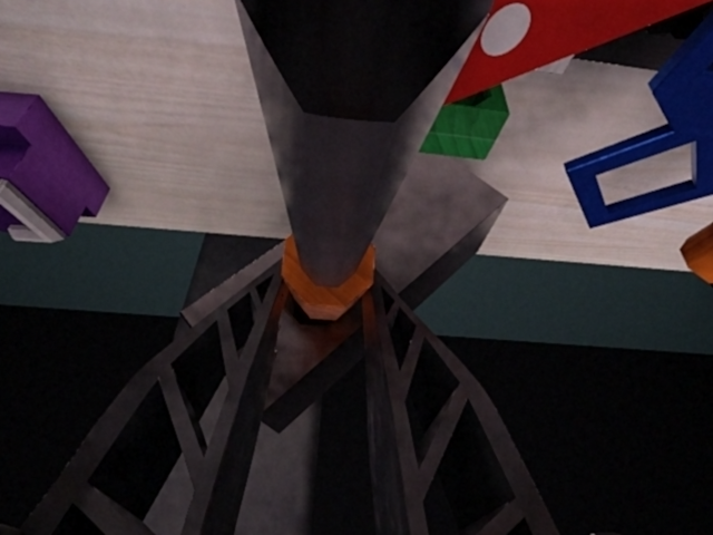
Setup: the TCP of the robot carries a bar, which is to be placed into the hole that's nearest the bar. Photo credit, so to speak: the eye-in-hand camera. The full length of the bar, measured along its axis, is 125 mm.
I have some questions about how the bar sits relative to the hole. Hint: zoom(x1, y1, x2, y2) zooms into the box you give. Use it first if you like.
zoom(180, 10, 510, 340)
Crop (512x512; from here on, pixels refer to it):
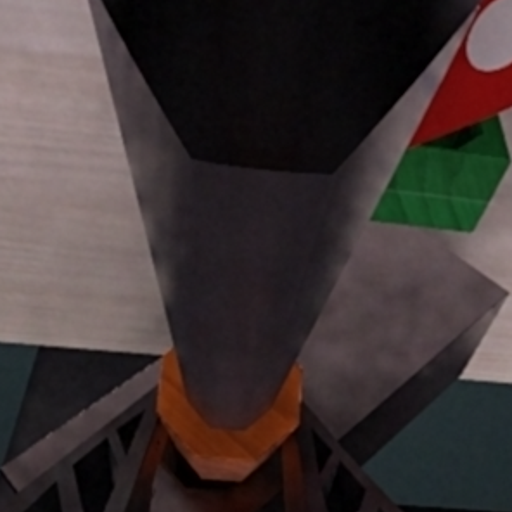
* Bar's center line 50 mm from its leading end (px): (233, 364)
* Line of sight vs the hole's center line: 26 degrees
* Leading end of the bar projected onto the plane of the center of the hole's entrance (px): (226, 443)
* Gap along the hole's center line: 4.0 mm
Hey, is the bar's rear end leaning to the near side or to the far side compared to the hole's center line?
Near side
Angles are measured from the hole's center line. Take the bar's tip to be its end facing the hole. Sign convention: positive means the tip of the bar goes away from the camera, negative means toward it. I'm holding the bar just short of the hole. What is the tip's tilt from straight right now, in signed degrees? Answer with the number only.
19
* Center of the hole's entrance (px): (210, 445)
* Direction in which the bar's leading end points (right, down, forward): [-0.10, 0.20, 0.97]
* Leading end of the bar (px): (225, 434)
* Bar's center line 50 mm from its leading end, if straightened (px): (205, 230)
